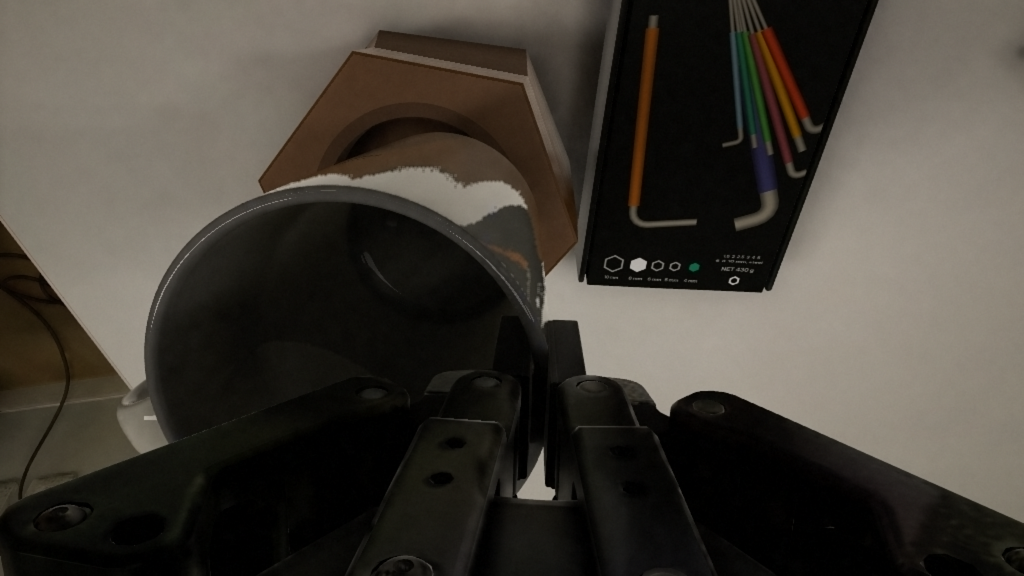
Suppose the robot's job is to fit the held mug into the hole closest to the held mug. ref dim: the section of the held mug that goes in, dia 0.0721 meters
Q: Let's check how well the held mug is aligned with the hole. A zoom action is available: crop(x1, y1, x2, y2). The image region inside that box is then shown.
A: crop(220, 50, 610, 440)
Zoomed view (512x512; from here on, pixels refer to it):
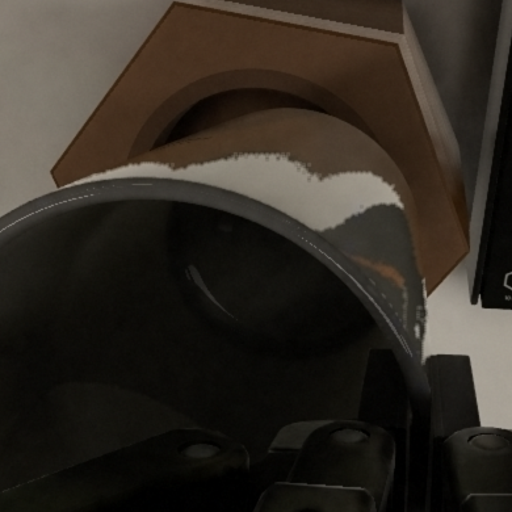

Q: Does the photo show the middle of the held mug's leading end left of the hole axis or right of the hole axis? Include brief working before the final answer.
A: Leading end at (292, 237), hole at (259, 212)
Gap along the axis ≈ 26.9 mm
Pushed straight in, it lands at (306, 213)
Its miss has a component of 47.2 px right
Scale that way ≈ 3.32 px/mm
Offset = 47.2 / 3.32 = 14.2 mm
So: right

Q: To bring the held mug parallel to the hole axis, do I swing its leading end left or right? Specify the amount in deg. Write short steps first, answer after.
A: Leading end at (292, 237)
50 mm back along its center line: (257, 293)
If it were straight, that would be at (258, 294)
The difference has a component of 0.3 px left
At about 4.37 px/mm, that's 0.3 / 4.37 = 0.1 mm
Its back end leans asin(0.1 / 50) = 0° that way
So: 0°

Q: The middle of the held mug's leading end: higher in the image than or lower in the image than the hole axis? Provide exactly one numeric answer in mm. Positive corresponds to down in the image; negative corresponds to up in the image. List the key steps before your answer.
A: Leading end at (292, 237), hole at (259, 212)
Gap along the axis ≈ 26.9 mm
Pushed straight in, it lands at (306, 213)
Its miss has a component of 0.6 px down in the image
Scale that way ≈ 3.28 px/mm
Offset = 0.6 / 3.28 = 0.2 mm
So: +0.2
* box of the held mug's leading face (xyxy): [166, 108, 419, 355]
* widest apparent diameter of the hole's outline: 248 px
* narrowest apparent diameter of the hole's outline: 232 px
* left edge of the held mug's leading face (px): (166, 234)
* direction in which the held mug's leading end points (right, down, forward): [0.07, -0.33, 0.94]
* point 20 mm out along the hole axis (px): (245, 229)
